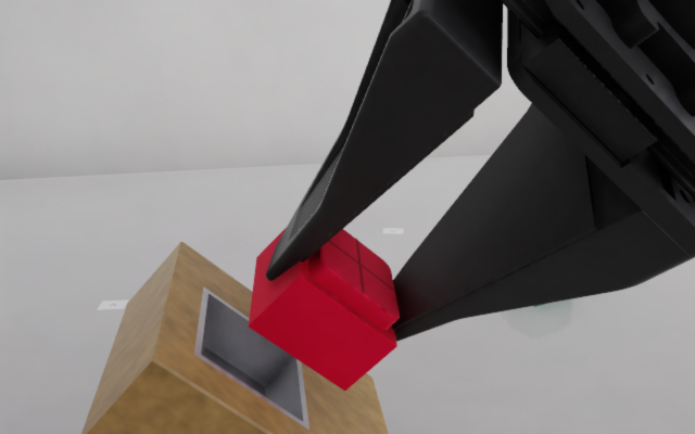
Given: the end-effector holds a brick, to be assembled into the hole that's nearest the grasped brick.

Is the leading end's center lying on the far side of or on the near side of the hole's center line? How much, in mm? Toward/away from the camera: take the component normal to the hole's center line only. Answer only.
1.3 mm to the far side
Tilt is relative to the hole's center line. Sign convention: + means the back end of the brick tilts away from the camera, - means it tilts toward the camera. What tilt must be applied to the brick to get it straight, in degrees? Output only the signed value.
+8
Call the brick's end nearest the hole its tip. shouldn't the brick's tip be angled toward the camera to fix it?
yes
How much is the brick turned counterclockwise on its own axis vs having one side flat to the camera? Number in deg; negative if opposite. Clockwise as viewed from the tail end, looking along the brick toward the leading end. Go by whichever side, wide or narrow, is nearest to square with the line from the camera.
26
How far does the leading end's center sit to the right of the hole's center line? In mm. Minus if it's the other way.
2.9
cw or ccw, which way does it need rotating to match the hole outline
cw
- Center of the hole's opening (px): [253, 354]
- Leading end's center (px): [298, 321]
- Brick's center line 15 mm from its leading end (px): [336, 286]
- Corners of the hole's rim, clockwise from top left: [208, 293], [295, 354], [303, 422], [200, 354]
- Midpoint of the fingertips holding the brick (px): [320, 295]
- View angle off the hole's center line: 66 degrees
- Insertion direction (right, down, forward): [-0.67, 0.72, 0.18]
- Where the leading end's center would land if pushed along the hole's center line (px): [262, 360]
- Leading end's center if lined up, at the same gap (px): [289, 315]
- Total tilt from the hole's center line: 9 degrees
